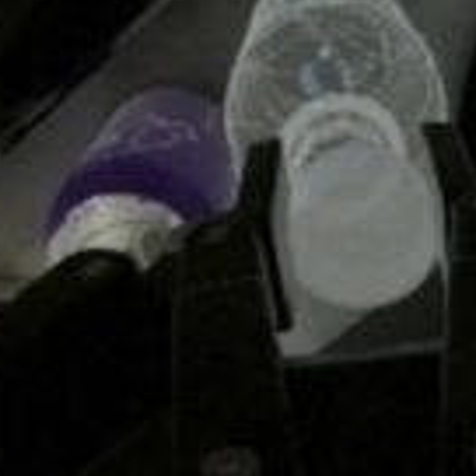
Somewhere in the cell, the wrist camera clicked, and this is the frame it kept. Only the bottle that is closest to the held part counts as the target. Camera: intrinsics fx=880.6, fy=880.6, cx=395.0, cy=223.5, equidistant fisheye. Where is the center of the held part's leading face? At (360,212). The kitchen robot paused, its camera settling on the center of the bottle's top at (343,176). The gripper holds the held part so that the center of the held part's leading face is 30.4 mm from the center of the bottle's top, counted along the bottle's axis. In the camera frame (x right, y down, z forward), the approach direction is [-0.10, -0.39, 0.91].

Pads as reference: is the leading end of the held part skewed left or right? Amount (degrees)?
0°
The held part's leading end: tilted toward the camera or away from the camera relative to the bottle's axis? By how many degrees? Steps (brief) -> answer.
If it were straight, the held part would be seen about 23° from end-on
It's seen about 27° from end-on
Its tail end leans 27 - 23 = 4° away from the camera, so its leading end points toward the camera
So: Toward, 4°
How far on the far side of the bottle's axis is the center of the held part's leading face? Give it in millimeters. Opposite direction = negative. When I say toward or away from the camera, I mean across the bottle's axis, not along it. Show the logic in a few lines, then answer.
Leading end at (360,212), bottle at (343,176)
Gap along the axis ≈ 30.4 mm
Pushed straight on, it lands at (352,161)
Its miss has a component of 13.8 px toward the camera
Scale that way ≈ 4.1 px/mm
Offset = 13.8 / 4.1 = 3.4 mm
So: -3.4
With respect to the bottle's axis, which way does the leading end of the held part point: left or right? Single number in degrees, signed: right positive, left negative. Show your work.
Leading end at (360,212)
10 mm back along its center line: (362,236)
If it were straight, that would be at (364,232)
The difference has a component of 2.2 px left
At about 5.36 px/mm, that's 2.2 / 5.36 = 0.4 mm
Its tail end leans asin(0.4 / 10) = 2° that way, so its leading end points right
So: 2
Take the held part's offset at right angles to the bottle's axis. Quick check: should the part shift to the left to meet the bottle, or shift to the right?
It should shift to the left.
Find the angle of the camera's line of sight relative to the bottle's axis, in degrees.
20°
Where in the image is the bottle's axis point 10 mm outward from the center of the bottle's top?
(345,192)
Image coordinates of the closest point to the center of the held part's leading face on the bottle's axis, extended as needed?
(350,229)
